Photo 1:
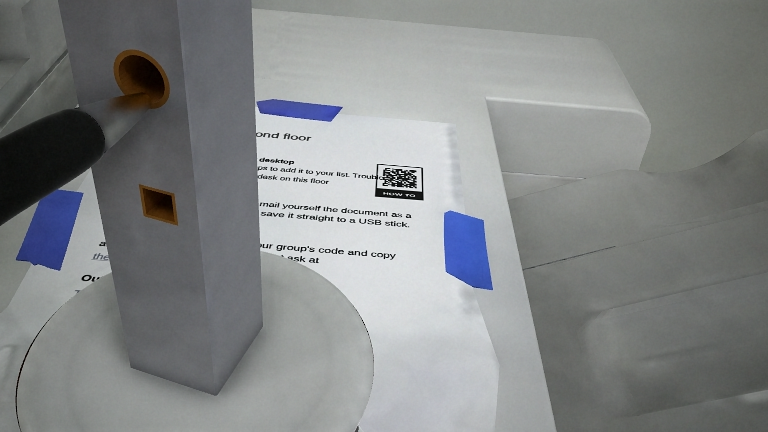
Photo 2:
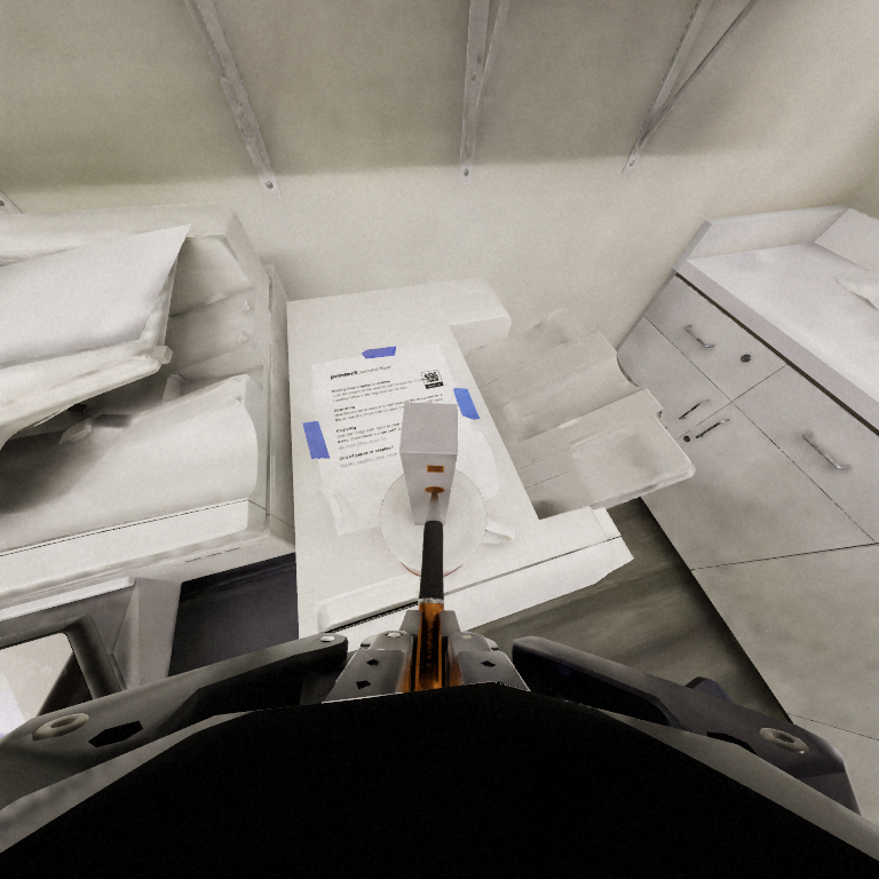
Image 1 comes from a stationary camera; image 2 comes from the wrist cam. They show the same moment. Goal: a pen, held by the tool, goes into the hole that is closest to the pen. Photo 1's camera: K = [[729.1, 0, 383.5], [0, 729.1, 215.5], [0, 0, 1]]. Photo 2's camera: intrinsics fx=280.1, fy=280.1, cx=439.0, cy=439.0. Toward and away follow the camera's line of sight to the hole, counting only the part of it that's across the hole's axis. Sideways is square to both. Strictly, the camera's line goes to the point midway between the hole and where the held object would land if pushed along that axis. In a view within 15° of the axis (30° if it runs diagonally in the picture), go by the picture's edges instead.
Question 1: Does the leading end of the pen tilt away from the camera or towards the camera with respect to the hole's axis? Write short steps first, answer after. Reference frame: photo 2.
If it were straight, the pen would be seen about 71° from end-on
It's seen about 64° from end-on
Its rear end leans 71 - 64 = 7° towards the camera, so its leading end points away from the camera
Final answer: away
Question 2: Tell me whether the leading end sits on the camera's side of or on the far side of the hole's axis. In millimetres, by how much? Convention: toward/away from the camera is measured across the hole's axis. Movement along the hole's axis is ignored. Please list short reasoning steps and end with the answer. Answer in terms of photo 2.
Photo 2: leading end at (434, 492), hole at (434, 489)
Photo 1: leading end at (143, 100), hole at (141, 79)
Let g be the gap along the axis, d the offset away from photo 2's camera, and s the offset to the right in photo 2
s ≈ 0.1 mm
In photo 2 it looks 1.7 mm out along the axis: 0.94 g + 0.34 d = 1.7
In photo 1 it looks 3.3 mm across the axis (down is positive): 0.77 d + 0.64 s = 3.3
Solving: g = 0.3 mm, d = 4.2 mm
Final answer: 4.2 mm to the far side
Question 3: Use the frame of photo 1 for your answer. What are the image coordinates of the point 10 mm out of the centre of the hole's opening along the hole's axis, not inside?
(108, 102)
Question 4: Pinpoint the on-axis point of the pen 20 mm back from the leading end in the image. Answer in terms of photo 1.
(74, 139)
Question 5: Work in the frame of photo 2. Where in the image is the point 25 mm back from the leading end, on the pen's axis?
(433, 536)
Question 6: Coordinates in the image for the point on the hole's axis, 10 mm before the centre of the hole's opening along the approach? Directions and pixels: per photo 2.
(434, 507)
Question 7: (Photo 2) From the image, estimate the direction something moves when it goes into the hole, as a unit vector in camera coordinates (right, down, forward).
[0.03, -0.86, 0.50]
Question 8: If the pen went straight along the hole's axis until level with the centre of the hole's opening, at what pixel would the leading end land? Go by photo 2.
(434, 492)
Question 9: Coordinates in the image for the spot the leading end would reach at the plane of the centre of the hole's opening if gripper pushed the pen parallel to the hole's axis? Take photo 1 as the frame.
(144, 100)
